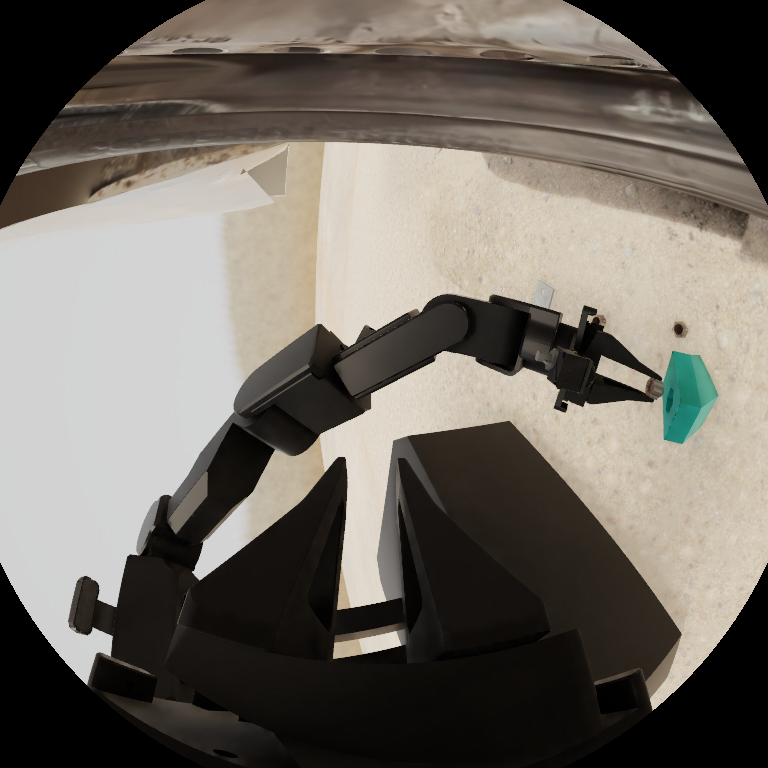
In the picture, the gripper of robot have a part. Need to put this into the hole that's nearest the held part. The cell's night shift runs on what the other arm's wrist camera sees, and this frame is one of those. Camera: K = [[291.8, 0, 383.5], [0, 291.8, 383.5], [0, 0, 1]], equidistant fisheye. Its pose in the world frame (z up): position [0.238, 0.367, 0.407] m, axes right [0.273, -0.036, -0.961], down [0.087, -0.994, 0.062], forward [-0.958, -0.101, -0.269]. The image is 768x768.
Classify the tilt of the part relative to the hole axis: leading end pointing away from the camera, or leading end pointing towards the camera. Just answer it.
away
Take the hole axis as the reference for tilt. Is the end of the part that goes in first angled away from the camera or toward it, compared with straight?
away
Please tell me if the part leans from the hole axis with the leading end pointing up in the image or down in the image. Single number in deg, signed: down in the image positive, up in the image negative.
6
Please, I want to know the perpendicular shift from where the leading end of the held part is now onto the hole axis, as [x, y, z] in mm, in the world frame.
[2.8, -6.9, 6.2]
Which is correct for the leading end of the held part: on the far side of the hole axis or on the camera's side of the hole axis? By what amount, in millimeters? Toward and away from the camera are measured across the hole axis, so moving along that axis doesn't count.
Hard to tell from this view: probably between 4.0 mm to the camera's side and 13.0 mm to the far side. I'd look again from closer, or from another side.
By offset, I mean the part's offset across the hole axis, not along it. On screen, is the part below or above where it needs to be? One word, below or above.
above
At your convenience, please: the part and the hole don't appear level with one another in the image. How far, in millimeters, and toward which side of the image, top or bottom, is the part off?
Toward the top, 7.6 mm
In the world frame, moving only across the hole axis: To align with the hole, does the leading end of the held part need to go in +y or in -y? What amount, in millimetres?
-y, 6.9 mm
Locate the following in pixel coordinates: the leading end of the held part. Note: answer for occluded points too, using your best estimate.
(660, 390)
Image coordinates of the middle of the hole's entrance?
(669, 400)
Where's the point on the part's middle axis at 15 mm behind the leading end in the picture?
(650, 386)
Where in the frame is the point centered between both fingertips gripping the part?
(656, 389)
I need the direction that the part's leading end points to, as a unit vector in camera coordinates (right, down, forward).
[0.90, 0.28, -0.34]
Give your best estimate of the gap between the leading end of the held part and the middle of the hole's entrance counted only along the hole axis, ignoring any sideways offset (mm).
10.6 mm
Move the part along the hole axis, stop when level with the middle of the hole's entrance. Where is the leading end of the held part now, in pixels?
(669, 392)
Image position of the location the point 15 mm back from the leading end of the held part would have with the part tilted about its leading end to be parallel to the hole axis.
(648, 387)
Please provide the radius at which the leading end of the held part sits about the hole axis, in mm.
9.7 mm
